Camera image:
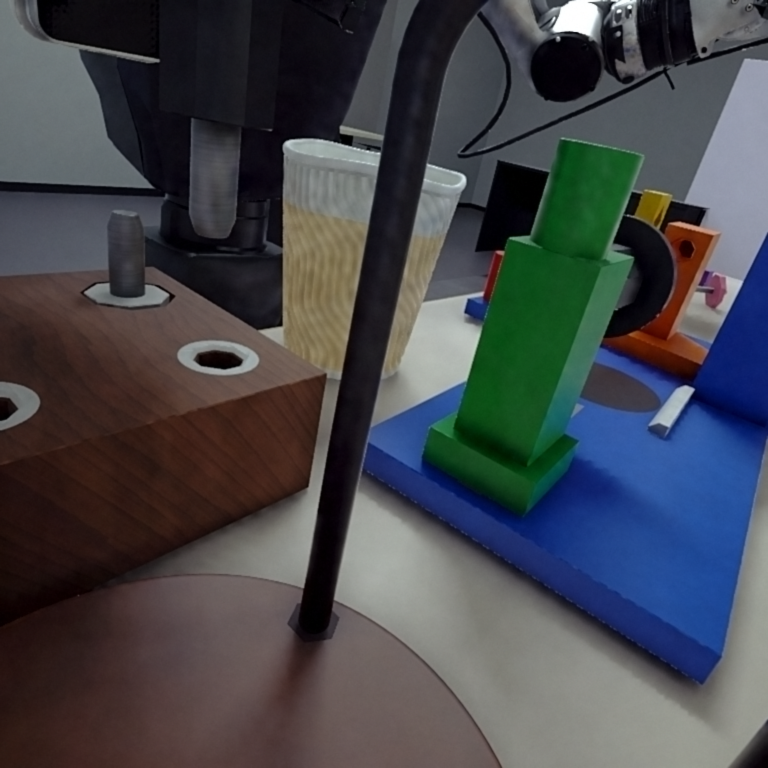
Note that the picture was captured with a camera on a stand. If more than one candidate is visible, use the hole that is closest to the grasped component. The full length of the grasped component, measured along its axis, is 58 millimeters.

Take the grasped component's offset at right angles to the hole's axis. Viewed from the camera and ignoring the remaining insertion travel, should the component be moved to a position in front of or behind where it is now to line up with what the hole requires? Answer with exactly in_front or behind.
behind
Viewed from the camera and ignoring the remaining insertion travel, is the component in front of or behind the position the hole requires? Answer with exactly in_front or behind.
in_front
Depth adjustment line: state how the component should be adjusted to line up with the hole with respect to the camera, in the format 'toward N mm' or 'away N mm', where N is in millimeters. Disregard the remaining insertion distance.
away 1.2 mm
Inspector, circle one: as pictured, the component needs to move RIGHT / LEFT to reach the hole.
Right
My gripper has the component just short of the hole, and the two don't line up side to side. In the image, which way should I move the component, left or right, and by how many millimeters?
Right, 3.3 mm
